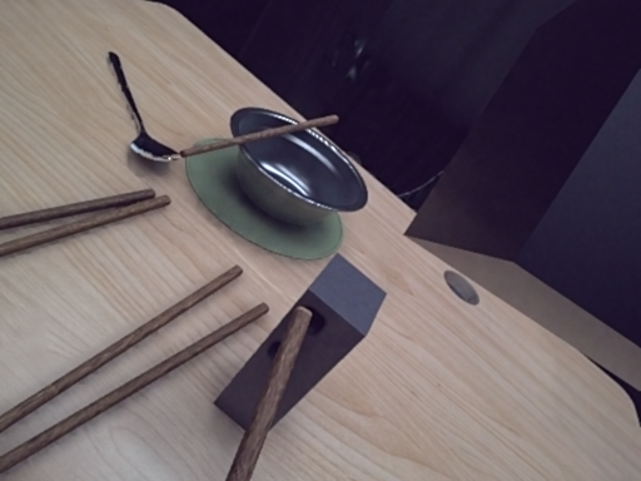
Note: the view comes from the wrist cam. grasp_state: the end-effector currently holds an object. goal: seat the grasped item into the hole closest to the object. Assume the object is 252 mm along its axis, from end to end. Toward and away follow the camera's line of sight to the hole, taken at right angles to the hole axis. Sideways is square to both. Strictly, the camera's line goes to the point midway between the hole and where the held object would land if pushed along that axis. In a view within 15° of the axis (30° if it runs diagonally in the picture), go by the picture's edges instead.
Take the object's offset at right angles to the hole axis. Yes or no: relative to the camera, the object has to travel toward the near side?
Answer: No
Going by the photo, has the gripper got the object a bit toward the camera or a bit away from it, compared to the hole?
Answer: A bit toward the camera, 5 mm.
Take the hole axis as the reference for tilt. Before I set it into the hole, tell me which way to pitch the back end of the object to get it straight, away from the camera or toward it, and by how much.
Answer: Toward the camera by 8°
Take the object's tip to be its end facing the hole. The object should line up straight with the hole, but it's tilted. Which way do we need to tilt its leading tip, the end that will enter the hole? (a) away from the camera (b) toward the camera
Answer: a
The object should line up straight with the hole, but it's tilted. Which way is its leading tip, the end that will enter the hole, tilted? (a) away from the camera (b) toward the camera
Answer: b
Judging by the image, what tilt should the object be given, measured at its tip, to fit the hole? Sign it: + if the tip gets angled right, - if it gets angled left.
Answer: 12°
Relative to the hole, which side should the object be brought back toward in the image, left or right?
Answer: Right
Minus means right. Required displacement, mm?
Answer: -5 mm
